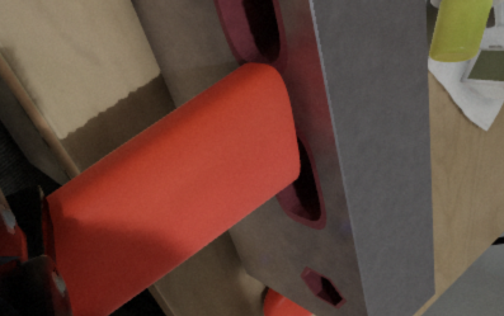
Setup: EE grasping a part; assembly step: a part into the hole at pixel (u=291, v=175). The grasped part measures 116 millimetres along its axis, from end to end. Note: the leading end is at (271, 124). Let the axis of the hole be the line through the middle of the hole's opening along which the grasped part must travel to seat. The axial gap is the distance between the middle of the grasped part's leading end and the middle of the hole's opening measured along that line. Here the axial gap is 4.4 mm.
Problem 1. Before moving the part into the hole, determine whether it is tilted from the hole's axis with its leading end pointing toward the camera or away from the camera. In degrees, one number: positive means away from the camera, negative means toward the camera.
+1
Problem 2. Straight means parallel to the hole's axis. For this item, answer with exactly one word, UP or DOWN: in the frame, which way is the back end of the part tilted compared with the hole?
UP
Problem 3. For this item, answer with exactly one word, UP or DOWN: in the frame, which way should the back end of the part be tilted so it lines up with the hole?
DOWN
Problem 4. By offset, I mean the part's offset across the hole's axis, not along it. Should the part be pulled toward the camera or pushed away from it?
pushed
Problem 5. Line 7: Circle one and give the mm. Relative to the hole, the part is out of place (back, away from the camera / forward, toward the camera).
Forward, toward the camera, 18.4 mm
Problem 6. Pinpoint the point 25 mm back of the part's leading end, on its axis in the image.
(209, 167)
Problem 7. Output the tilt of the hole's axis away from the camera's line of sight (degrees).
60 deg
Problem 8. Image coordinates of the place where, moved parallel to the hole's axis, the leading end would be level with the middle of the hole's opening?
(281, 116)
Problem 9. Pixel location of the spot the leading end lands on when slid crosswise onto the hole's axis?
(282, 183)
